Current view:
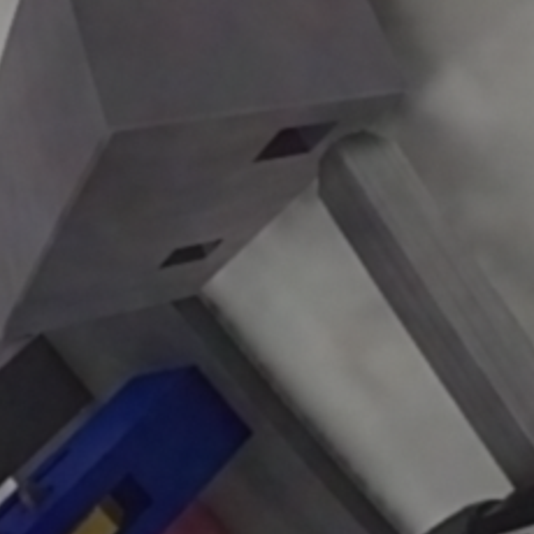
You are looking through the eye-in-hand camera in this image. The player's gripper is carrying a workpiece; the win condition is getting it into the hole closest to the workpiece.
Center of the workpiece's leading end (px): (339, 143)
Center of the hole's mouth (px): (296, 141)
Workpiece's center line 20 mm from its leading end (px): (424, 270)
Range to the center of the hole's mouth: 11.7 cm
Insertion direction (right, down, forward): [-0.40, -0.86, 0.33]
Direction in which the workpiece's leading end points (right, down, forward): [-0.55, -0.79, 0.28]
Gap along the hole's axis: 0.0029 m
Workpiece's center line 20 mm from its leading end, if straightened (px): (400, 283)
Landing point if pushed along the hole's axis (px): (331, 124)

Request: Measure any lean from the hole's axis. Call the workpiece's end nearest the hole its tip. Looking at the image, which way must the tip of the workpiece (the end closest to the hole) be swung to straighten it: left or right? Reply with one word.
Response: right

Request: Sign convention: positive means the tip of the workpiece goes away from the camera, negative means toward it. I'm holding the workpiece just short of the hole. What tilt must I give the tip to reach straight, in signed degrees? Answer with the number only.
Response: 2

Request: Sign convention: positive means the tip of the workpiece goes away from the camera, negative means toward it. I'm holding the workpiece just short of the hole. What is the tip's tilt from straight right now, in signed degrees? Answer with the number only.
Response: -2

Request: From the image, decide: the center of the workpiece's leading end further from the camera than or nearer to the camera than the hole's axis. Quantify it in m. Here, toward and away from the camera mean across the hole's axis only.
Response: 0.0010 m nearer
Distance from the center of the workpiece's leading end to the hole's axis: 0.0053 m
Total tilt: 10°
